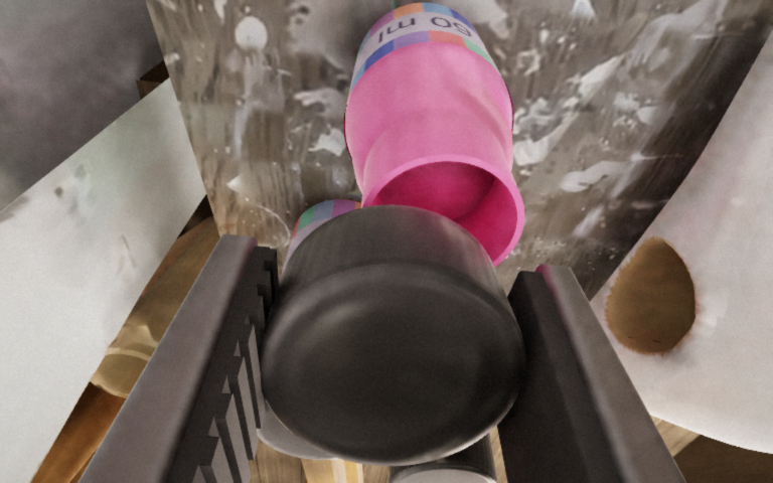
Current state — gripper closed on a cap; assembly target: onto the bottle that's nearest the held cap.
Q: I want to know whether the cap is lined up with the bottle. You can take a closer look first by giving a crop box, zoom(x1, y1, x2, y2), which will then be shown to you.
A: zoom(230, 80, 610, 460)
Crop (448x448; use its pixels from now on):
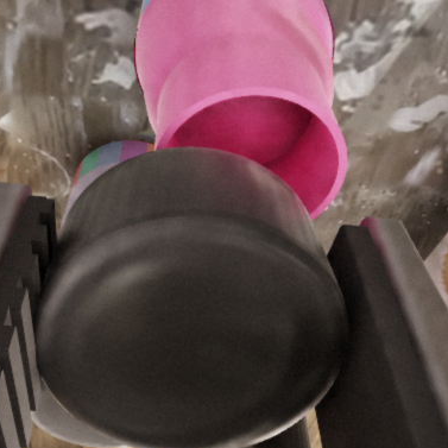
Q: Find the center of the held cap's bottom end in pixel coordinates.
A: (187, 263)
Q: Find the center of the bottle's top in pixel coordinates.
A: (248, 173)
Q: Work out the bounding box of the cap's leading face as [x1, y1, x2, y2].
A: [59, 145, 315, 357]
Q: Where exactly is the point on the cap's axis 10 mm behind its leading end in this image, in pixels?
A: (189, 312)
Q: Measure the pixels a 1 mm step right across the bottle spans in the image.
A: 6.9
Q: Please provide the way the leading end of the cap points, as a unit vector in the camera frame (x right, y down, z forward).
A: [-0.01, -0.46, 0.89]
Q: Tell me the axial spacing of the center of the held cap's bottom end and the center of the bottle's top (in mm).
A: 11
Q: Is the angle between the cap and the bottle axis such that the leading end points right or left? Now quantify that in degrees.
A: 2 degrees left
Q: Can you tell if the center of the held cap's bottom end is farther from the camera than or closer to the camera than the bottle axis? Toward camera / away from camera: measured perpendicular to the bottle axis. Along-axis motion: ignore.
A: Farther
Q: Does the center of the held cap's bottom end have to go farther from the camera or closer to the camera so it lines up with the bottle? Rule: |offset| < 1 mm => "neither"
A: Closer
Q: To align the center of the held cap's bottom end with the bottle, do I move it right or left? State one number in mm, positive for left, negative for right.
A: -9
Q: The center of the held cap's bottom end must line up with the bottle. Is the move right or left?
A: Right
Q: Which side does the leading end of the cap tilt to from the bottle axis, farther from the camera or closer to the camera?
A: Farther
